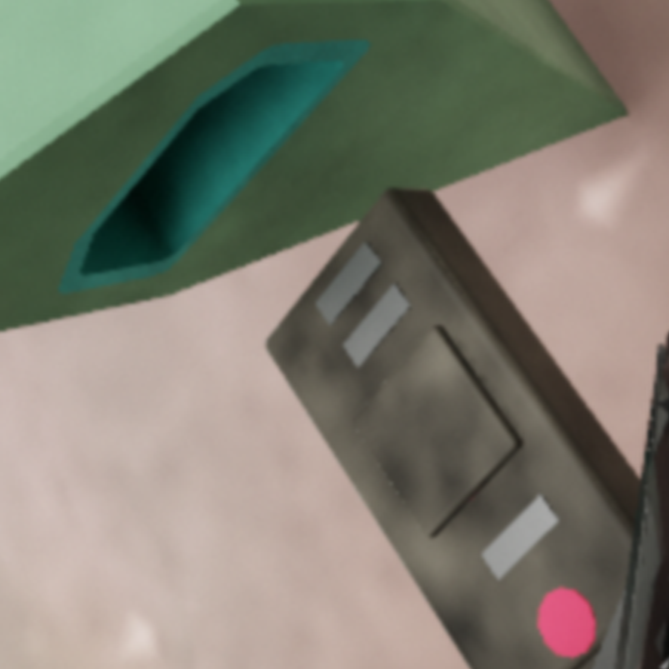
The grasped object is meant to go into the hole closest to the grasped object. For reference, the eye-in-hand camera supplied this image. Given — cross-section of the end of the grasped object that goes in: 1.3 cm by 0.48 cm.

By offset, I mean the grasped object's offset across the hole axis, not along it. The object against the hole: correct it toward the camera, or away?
toward the camera
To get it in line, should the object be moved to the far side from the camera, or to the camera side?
To the camera side, 11.4 mm.
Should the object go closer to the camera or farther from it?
Closer
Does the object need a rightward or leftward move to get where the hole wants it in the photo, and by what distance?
Leftward, 3.7 mm
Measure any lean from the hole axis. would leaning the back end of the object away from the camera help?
yes
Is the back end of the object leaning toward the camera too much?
Yes
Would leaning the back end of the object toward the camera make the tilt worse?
Yes
